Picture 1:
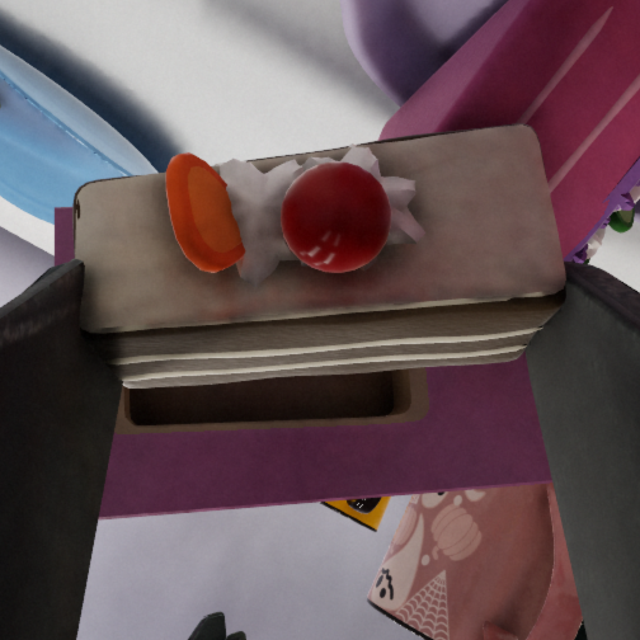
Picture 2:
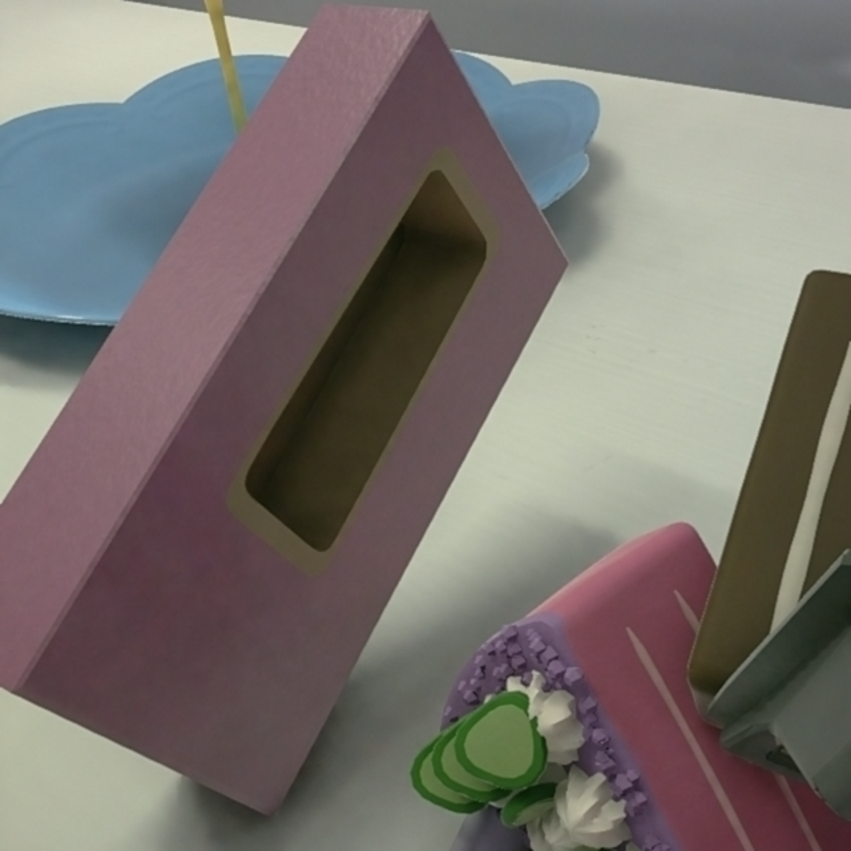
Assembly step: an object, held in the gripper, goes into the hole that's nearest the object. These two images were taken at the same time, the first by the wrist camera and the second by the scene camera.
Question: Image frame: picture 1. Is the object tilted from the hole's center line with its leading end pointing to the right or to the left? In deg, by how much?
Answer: 7 degrees right
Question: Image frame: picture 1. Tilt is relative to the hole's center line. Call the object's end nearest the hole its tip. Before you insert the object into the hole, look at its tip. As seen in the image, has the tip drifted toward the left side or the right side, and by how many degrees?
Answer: The right side, 7 degrees
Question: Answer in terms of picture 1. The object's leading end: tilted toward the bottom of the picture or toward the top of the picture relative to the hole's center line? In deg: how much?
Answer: 8 degrees down
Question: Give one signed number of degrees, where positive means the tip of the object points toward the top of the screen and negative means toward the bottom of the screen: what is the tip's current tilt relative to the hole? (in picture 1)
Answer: -8
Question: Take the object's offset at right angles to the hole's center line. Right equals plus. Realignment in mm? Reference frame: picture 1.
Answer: -2.2 mm
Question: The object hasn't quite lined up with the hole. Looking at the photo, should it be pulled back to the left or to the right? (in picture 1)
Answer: It should be pulled back to the left.
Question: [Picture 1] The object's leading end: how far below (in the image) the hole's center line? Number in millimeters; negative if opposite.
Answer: -4.3
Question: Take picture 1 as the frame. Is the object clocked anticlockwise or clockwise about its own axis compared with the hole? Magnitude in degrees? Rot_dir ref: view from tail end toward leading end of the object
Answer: 1 degree anticlockwise
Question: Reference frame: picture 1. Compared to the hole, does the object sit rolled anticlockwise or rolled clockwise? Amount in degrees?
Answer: 1 degree anticlockwise
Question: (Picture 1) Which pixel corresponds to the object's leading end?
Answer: (314, 301)
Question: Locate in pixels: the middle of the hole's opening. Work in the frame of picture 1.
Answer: (268, 361)
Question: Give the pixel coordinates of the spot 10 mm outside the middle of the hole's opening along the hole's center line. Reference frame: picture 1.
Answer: (271, 357)
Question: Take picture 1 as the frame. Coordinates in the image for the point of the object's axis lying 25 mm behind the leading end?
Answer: (314, 253)
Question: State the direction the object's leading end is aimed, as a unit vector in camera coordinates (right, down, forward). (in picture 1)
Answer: [-0.01, 0.40, 0.92]
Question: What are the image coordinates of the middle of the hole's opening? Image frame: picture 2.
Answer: (377, 358)
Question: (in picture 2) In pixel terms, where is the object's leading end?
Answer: (750, 490)
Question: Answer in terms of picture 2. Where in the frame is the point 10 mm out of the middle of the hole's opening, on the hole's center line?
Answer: (422, 370)
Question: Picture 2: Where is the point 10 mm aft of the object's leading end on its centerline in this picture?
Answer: (819, 507)
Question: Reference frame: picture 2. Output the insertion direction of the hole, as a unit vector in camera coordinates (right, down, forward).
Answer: [-0.79, -0.24, 0.57]
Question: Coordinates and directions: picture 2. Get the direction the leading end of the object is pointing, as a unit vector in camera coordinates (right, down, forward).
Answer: [-0.88, -0.22, 0.42]
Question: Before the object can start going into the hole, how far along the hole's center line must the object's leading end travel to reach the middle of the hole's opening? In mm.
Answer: 70.4 mm
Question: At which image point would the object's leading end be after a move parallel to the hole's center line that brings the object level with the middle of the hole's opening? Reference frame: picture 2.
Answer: (381, 382)
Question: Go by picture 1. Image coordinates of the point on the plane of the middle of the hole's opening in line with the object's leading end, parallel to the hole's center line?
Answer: (278, 343)
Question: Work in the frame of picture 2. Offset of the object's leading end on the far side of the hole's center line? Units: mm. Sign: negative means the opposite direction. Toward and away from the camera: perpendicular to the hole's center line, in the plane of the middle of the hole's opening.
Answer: 2.9
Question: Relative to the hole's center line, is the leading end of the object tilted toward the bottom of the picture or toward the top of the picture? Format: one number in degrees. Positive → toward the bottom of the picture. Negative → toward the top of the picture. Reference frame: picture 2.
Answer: 3
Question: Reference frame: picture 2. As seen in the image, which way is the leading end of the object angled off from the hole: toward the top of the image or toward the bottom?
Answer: bottom
